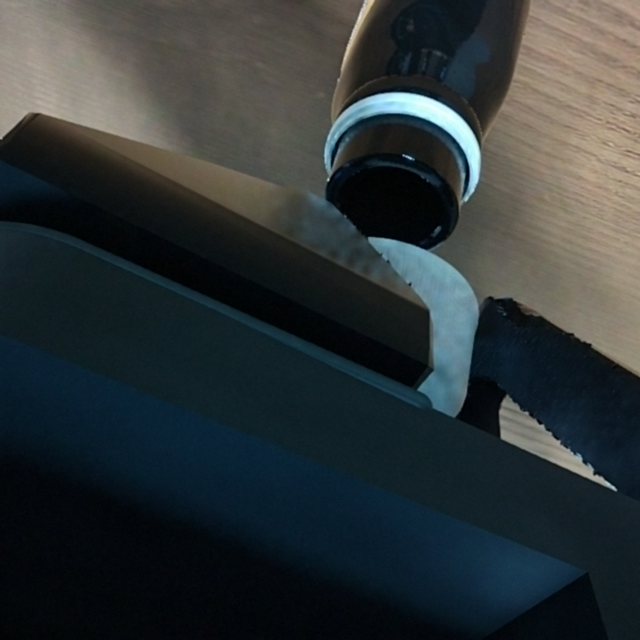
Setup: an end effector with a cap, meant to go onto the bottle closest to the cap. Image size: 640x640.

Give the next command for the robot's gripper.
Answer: Shift the cap 2.1 mm left and 1.9 mm away from the camera. Then push it straight on.
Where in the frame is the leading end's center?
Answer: (381, 305)
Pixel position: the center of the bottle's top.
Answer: (389, 210)
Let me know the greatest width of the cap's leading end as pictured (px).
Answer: 192 px
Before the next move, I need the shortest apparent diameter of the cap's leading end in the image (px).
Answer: 122 px
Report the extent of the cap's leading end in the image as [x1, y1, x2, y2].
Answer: [289, 235, 478, 362]
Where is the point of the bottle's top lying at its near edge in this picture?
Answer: (401, 156)
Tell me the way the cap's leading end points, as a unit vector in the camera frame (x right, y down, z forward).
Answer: [0.23, -0.77, 0.60]
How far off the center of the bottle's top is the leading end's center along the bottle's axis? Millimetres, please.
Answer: 23.2 mm
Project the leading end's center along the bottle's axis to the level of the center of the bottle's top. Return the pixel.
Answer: (403, 205)
